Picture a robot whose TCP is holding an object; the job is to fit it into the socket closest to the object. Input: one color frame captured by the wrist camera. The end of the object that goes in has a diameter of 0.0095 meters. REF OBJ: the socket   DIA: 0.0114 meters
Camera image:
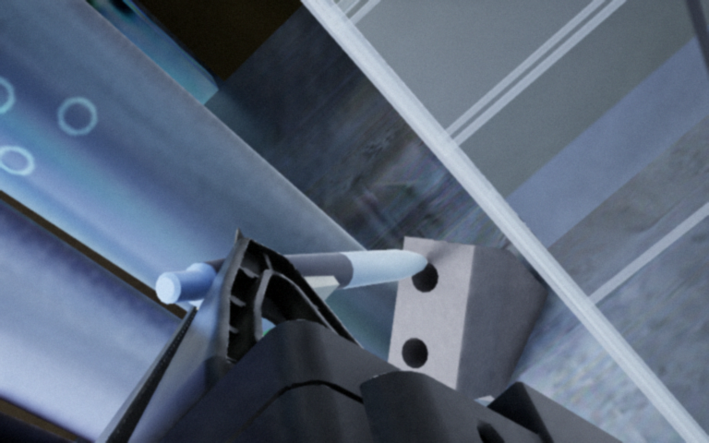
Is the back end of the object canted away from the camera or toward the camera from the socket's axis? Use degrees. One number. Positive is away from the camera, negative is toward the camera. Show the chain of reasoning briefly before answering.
Leading end at (424, 262)
50 mm back along its center line: (369, 267)
If it were straight, that would be at (345, 255)
The difference has a component of 22.7 px toward the camera
At about 2.61 px/mm, that's 22.7 / 2.61 = 8.7 mm
Its back end leans asin(8.7 / 50) = 10° that way, so its leading end points away from the camera
Final answer: -10
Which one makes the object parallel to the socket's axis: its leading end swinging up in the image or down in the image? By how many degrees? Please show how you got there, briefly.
Leading end at (424, 262)
50 mm back along its center line: (369, 267)
If it were straight, that would be at (345, 255)
The difference has a component of 10.2 px down in the image
At about 3.19 px/mm, that's 10.2 / 3.19 = 3.2 mm
Its back end leans asin(3.2 / 50) = 4° that way, so its leading end points up in the image
Final answer: down, 4°
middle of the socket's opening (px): (424, 277)
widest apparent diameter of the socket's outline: 31 px
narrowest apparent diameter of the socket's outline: 26 px
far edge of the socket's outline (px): (411, 276)
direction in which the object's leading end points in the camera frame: [0.43, 0.02, 0.90]
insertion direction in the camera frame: [0.57, 0.09, 0.81]
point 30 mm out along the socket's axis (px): (381, 275)
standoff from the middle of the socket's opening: 1.0 mm
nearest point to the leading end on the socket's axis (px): (423, 277)
